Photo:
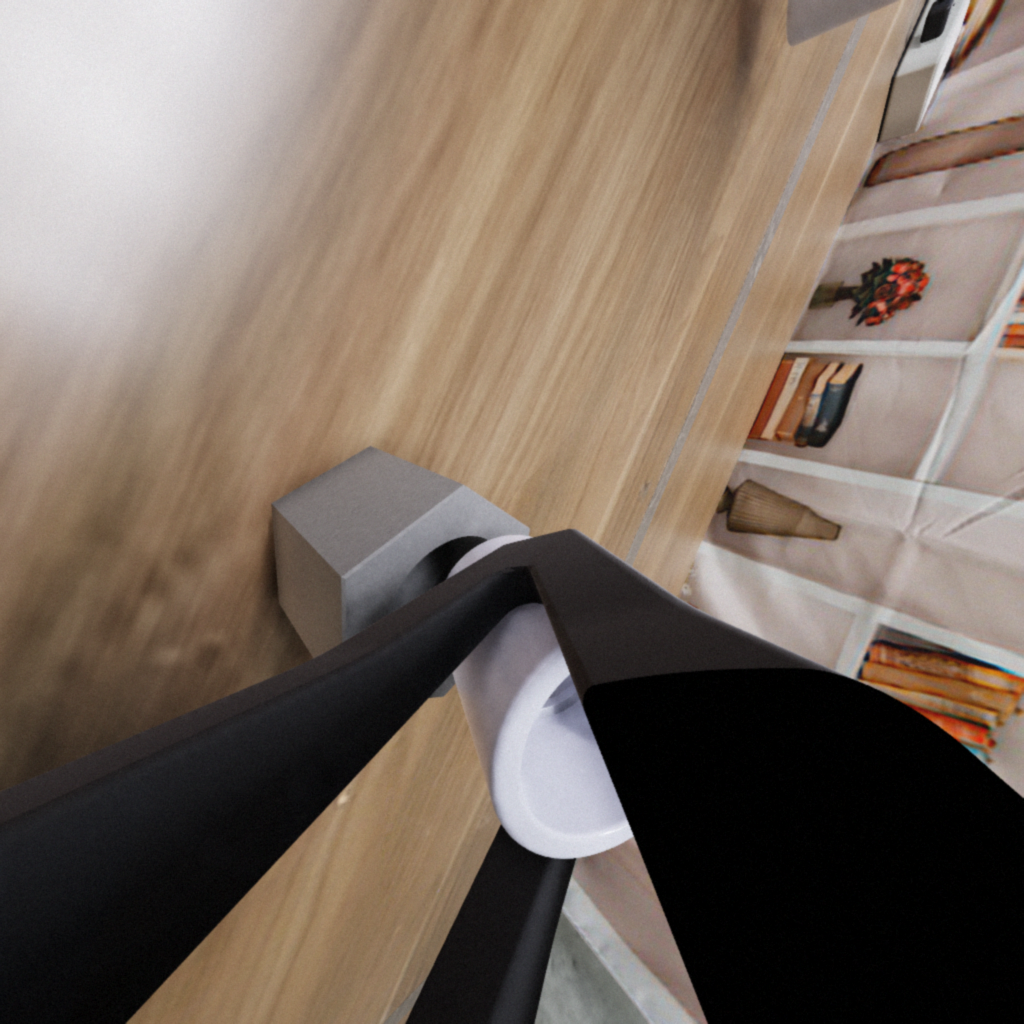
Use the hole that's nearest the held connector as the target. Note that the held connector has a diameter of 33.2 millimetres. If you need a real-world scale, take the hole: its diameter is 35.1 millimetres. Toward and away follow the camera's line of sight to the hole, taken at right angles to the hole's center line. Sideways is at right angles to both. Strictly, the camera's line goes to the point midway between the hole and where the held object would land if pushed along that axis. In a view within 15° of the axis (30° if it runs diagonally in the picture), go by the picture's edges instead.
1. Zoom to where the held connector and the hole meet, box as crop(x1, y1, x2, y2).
crop(320, 440, 700, 820)
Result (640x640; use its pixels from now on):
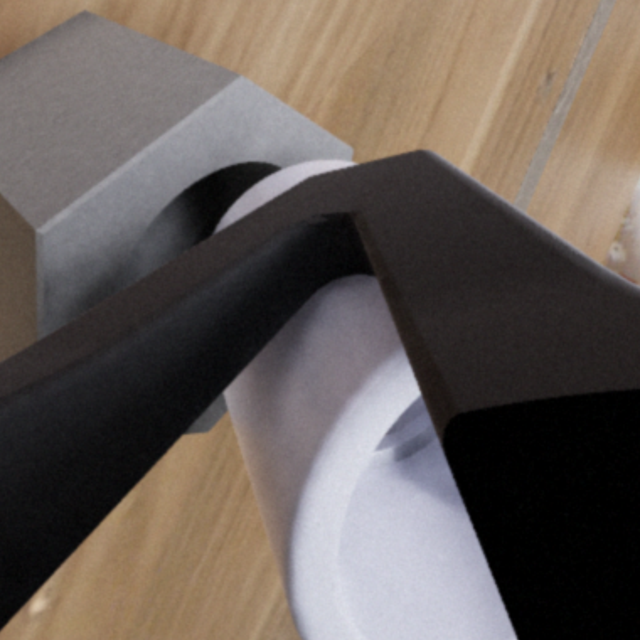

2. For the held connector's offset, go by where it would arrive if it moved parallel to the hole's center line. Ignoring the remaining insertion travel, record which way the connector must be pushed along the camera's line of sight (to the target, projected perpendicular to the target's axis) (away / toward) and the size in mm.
Toward, 3 mm

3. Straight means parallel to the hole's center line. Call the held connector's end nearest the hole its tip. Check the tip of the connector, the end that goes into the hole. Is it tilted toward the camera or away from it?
Away from it
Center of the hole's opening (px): (224, 275)
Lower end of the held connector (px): (316, 272)
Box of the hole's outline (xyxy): [109, 161, 310, 387]
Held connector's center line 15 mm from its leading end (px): (358, 325)
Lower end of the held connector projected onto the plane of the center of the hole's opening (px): (265, 239)
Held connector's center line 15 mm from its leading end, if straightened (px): (402, 330)
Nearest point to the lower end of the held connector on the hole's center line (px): (274, 314)
